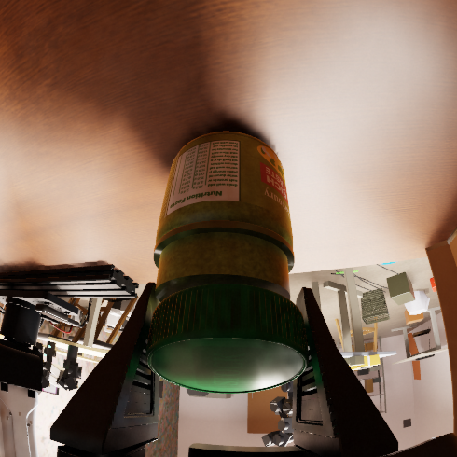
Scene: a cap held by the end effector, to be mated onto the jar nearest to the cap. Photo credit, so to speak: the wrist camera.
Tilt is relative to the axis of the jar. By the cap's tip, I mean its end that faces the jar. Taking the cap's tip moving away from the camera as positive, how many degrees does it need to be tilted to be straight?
-17.7°
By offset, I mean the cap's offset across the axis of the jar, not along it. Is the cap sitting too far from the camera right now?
Yes
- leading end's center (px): x=227, y=330
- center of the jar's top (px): x=222, y=301
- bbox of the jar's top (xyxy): [154, 274, 291, 318]
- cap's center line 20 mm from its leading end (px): x=227, y=372
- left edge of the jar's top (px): x=155, y=298
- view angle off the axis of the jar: 72.3°
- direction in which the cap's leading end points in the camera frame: [0.00, -0.67, 0.75]
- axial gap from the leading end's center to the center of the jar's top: 12 mm
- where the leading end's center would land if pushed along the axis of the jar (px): x=228, y=305
